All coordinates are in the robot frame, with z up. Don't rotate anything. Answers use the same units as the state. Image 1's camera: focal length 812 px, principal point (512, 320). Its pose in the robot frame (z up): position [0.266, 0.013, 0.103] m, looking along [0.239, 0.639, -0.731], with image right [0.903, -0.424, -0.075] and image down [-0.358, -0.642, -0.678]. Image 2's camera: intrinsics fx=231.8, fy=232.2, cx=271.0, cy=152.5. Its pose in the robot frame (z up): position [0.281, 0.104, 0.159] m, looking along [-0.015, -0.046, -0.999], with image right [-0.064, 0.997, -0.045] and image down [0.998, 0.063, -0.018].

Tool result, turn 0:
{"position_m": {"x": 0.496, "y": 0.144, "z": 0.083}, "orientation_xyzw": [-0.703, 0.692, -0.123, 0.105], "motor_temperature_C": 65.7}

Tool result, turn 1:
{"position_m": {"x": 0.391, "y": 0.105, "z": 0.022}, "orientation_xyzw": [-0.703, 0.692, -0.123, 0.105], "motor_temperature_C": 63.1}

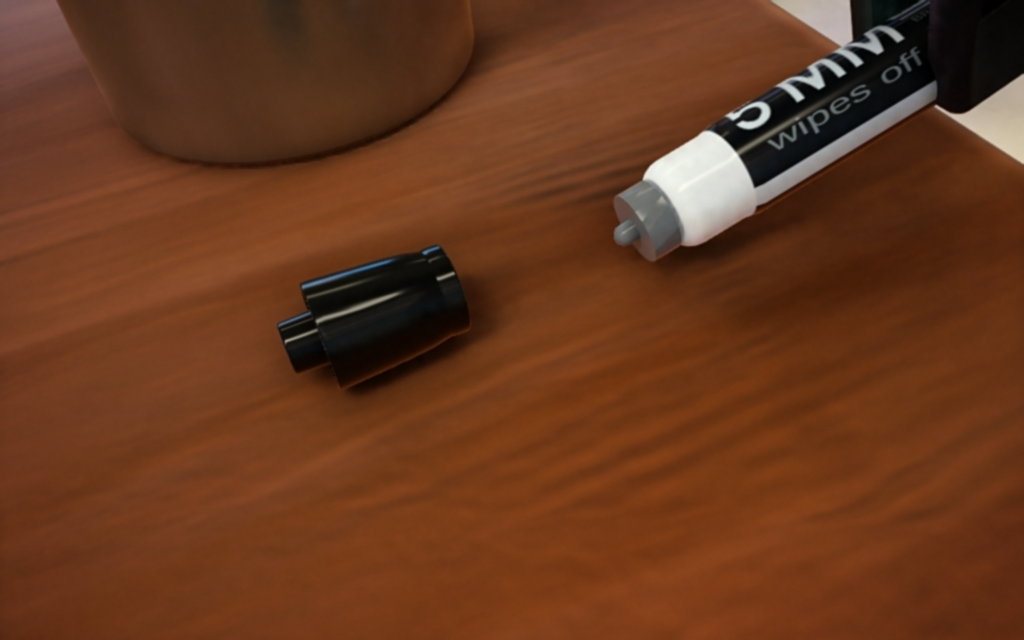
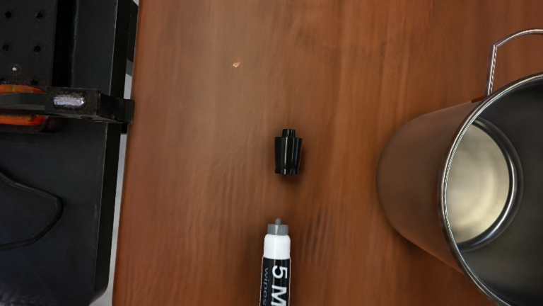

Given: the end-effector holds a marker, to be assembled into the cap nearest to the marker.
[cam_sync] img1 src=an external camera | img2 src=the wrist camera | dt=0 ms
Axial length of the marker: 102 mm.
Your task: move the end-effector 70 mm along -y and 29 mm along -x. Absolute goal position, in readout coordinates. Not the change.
{"x": 0.362, "y": 0.035, "z": 0.022}
